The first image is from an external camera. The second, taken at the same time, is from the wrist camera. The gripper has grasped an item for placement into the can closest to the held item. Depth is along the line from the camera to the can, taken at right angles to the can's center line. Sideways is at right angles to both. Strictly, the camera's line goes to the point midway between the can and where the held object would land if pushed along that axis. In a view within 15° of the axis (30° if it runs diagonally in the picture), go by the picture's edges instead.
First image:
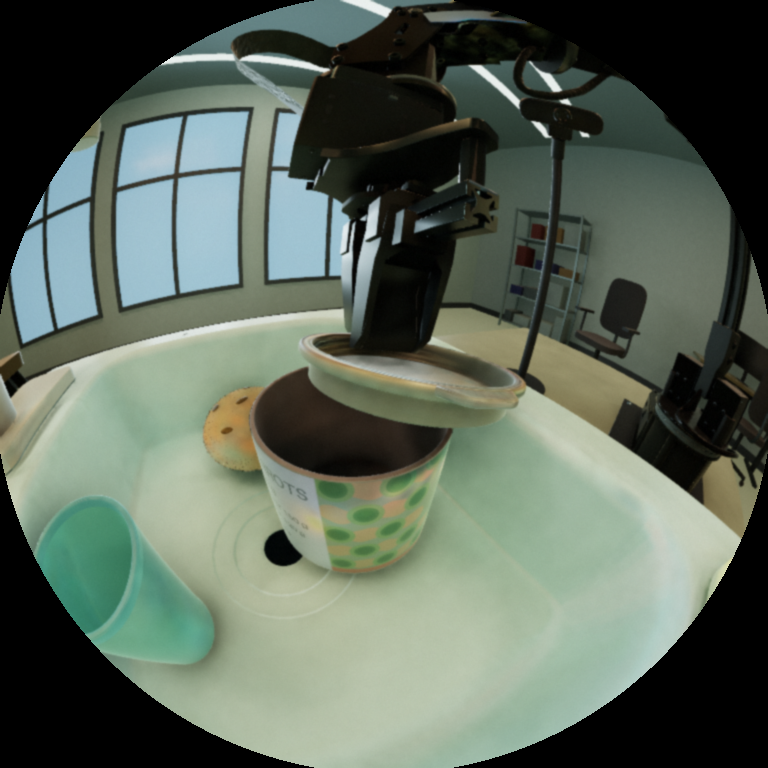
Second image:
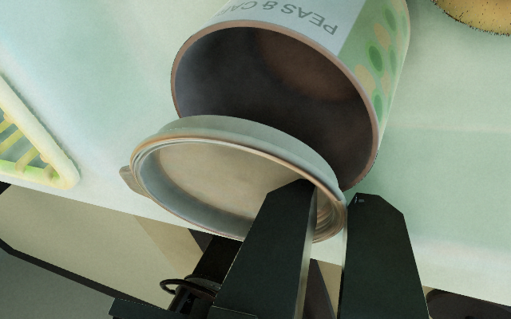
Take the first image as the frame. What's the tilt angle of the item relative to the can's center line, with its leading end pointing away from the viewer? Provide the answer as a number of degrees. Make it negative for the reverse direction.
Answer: -12

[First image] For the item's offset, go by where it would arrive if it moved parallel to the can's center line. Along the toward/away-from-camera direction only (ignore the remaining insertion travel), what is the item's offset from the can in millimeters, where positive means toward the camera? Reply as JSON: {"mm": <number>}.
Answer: {"mm": -1}

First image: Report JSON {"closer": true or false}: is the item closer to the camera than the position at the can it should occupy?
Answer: {"closer": false}

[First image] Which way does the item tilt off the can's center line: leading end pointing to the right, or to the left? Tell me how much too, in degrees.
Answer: Left, 5°

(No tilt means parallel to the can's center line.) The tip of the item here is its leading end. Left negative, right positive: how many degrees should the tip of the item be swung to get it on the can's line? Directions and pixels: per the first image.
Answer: 5°
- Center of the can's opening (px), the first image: x=351, y=402
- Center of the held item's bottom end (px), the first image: x=408, y=383
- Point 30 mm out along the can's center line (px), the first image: x=354, y=305
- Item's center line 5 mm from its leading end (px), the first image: x=412, y=367
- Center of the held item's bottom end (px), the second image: x=242, y=176
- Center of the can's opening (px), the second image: x=265, y=126
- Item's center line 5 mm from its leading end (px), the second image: x=238, y=190
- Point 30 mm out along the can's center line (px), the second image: x=216, y=207
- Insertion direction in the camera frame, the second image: [0.40, -0.69, 0.60]
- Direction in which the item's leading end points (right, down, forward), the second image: [0.23, -0.82, 0.52]
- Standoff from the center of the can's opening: 8 mm
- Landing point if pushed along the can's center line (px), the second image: x=252, y=159
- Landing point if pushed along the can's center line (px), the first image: x=406, y=405
